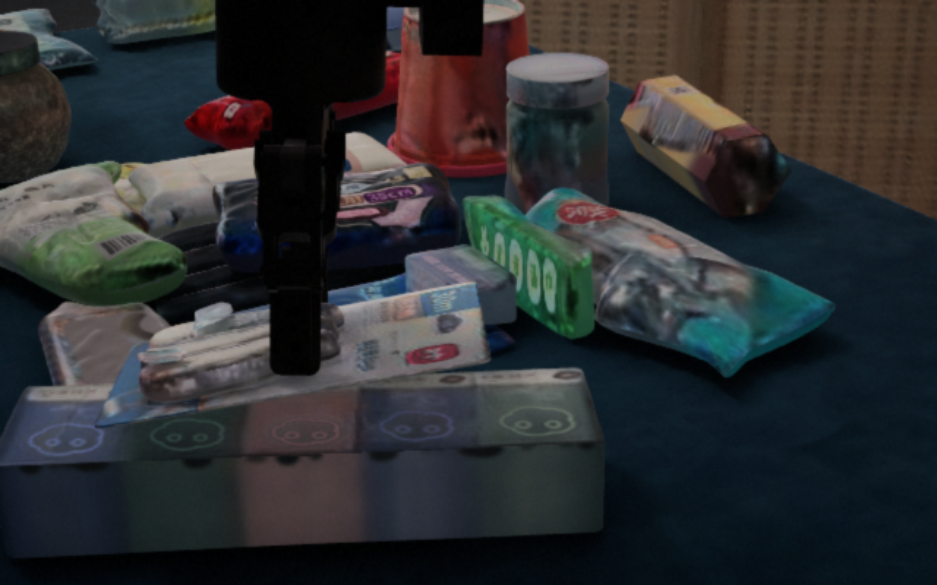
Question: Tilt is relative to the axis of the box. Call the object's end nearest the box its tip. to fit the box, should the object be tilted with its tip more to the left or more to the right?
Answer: left
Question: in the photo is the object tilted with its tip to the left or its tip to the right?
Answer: right
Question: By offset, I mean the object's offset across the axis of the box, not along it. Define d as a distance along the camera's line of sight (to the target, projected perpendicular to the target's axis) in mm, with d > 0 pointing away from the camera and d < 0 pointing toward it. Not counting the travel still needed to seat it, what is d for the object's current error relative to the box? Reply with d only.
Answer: 5
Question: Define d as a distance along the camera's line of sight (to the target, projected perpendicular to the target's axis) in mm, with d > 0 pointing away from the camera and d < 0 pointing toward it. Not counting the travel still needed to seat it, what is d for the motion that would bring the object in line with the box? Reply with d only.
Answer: -5
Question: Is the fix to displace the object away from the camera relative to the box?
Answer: No
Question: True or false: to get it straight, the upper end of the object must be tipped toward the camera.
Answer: True
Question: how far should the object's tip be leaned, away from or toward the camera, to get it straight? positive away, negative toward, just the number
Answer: +10°
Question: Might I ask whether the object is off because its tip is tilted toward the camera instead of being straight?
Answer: Yes
